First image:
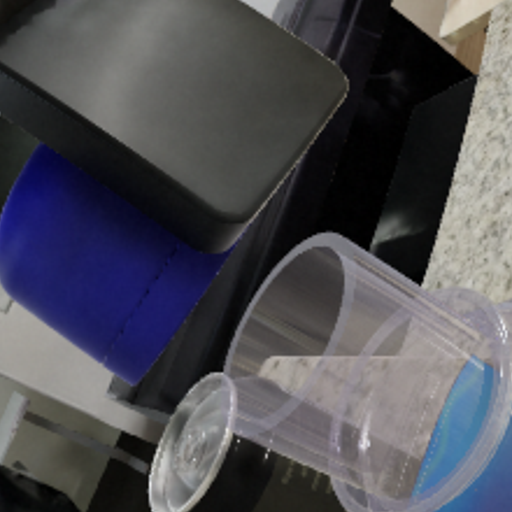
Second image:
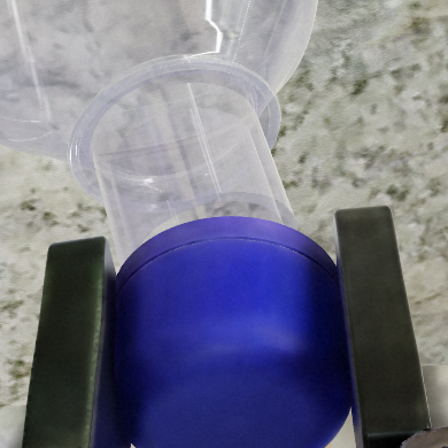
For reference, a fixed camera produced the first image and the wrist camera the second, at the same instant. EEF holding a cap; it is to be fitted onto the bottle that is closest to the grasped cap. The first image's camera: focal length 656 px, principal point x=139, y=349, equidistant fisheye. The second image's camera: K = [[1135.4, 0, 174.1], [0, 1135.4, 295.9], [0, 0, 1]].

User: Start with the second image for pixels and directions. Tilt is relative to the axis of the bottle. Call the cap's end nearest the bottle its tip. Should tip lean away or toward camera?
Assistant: toward
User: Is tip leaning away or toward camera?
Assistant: away
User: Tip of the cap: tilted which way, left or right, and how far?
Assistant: 10.3° to the right
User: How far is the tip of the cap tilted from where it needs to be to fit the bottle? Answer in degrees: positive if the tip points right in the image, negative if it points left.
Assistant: +10.3°
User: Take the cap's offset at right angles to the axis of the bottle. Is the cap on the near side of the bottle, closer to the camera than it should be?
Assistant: Yes
